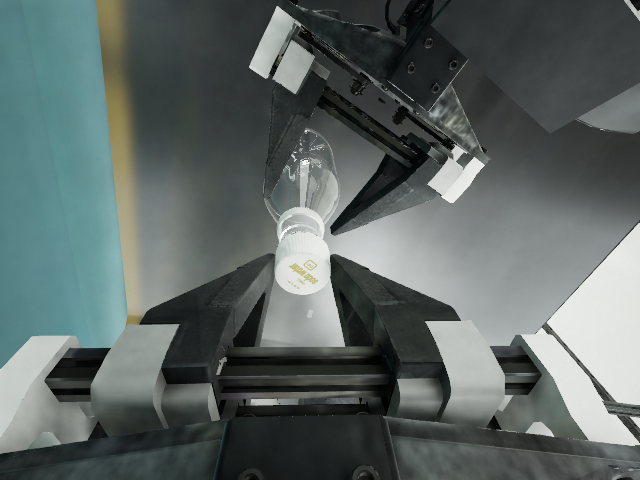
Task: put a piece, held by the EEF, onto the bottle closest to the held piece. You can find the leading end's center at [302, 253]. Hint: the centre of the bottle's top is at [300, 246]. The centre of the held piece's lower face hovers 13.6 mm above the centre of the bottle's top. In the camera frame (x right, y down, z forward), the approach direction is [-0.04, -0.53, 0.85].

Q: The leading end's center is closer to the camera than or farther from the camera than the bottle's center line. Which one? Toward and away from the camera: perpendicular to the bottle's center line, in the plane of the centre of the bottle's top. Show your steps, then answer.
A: Leading end at [302, 253], bottle at [300, 246]
Gap along the axis ≈ 13.6 mm
Pushed straight on, it lands at [302, 241]
Its miss has a component of 5.9 px closer to the camera
Scale that way ≈ 1.37 px/mm
Offset = 5.9 / 1.37 = 4.3 mm
Answer: Closer
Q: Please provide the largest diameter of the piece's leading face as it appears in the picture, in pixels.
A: 54 px
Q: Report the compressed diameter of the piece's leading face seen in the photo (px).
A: 43 px
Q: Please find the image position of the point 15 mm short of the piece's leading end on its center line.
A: [302, 270]
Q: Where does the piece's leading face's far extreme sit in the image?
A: [302, 274]
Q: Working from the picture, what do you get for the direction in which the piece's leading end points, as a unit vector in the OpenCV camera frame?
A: [-0.05, -0.55, 0.83]
